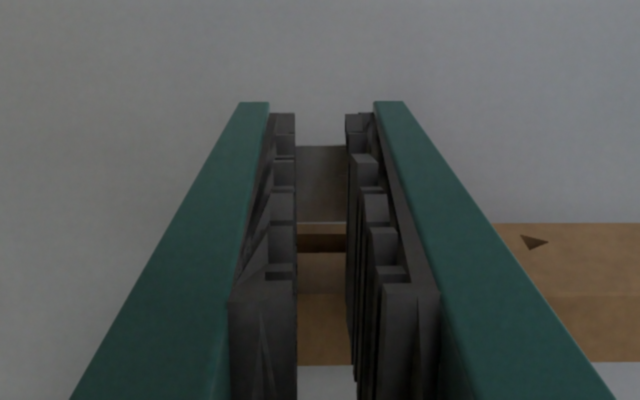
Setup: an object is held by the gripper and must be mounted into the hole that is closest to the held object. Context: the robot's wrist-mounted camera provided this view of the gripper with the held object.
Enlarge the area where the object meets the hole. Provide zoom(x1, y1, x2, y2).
zoom(190, 100, 430, 340)
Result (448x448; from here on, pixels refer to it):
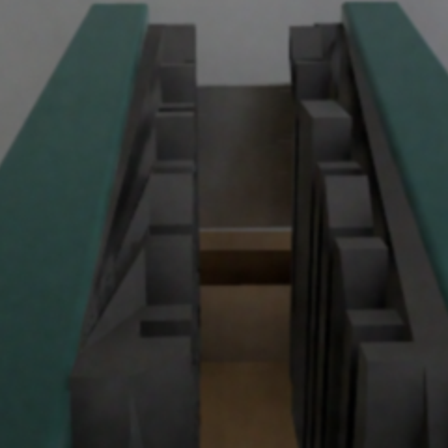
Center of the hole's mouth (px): [239, 267]
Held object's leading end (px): [238, 209]
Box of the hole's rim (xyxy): [182, 249, 297, 285]
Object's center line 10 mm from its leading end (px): [239, 107]
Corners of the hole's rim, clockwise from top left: [183, 250], [293, 249], [297, 285], [182, 285]
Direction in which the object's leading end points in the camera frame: [0.00, 0.79, 0.61]
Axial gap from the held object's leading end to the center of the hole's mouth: 7.1 mm
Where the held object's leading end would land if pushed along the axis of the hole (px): [238, 281]
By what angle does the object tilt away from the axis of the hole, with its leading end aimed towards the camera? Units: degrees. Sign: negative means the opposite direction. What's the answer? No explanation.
-9
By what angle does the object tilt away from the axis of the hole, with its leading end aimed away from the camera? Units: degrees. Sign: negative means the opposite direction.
+9
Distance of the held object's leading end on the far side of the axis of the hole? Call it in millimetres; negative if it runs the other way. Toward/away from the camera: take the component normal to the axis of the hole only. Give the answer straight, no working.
-2.3
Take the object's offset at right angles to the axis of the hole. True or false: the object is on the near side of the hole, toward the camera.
True
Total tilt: 9°
